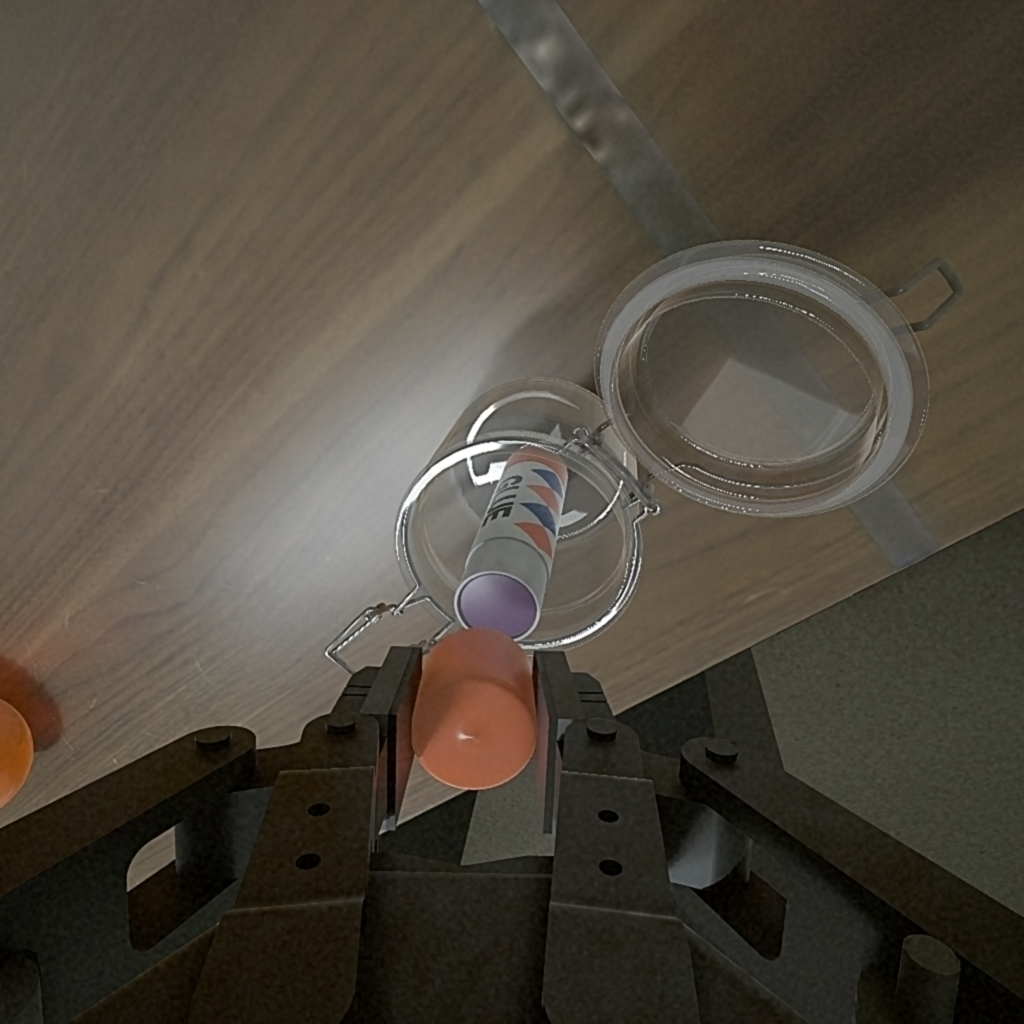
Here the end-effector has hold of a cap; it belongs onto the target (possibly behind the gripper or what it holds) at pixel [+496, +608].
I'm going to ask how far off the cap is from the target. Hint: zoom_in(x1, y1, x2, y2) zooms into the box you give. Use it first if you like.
zoom_in(260, 530, 560, 830)
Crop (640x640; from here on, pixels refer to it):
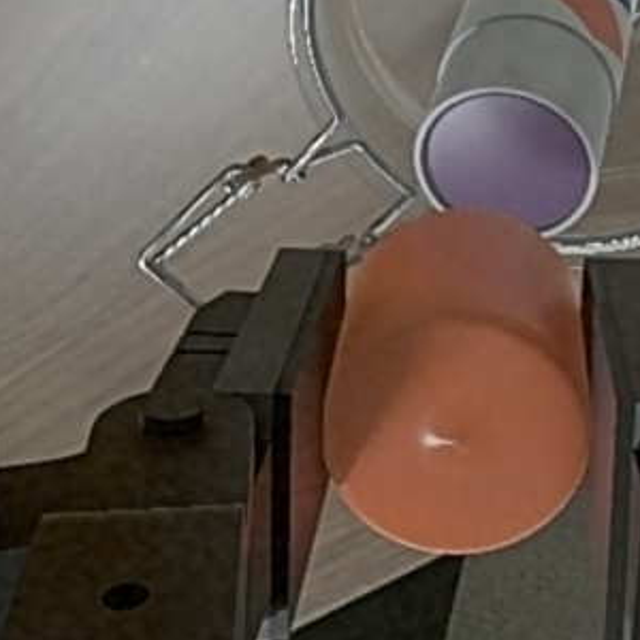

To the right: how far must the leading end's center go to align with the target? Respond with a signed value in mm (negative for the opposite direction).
0

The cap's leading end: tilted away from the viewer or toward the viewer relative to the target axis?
away

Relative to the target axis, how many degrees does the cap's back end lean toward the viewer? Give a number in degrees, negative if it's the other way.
15

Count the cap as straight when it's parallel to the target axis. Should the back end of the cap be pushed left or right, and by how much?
Left, 6°

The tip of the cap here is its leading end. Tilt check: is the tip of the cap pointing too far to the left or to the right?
left

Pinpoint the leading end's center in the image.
(464, 318)

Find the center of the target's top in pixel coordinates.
(504, 166)

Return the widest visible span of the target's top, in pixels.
187 px

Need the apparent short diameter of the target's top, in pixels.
151 px

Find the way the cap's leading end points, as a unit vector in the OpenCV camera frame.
[-0.02, -0.23, 0.97]

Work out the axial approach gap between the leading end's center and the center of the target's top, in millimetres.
30 mm

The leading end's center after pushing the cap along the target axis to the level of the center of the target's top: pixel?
(508, 166)

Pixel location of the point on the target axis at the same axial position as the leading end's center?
(460, 318)

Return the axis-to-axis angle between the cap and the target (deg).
16°
